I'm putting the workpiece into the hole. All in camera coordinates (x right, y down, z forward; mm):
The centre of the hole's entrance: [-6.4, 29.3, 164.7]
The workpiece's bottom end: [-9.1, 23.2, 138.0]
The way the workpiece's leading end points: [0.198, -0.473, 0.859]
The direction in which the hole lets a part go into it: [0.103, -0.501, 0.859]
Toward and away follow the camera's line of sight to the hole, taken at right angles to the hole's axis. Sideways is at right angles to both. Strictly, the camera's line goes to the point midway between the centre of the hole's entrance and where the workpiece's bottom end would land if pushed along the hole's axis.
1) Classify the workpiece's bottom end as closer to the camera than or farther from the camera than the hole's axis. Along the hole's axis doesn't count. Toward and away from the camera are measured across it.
closer

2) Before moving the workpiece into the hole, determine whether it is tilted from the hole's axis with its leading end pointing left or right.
right

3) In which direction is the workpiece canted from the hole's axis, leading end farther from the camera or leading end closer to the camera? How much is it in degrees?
0°

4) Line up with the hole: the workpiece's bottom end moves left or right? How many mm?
4.3 mm right
